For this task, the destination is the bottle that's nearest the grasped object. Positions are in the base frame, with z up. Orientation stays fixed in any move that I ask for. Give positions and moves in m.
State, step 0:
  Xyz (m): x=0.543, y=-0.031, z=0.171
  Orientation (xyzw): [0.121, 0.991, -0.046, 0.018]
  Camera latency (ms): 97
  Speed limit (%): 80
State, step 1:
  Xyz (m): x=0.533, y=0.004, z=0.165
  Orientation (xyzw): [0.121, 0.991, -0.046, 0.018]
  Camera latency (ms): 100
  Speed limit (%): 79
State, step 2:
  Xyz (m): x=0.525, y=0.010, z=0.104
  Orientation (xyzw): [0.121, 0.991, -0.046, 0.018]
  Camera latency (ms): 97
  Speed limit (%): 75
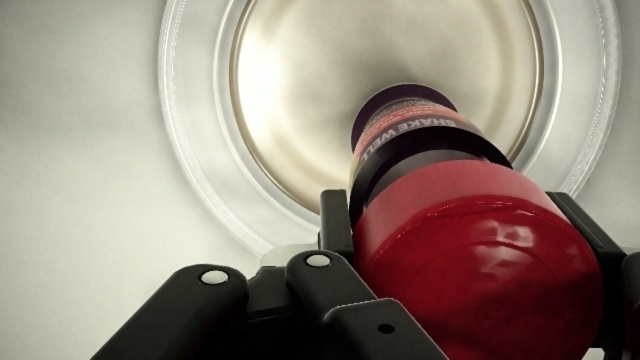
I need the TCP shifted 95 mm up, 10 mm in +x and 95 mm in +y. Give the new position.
x=0.535, y=0.105, z=0.199
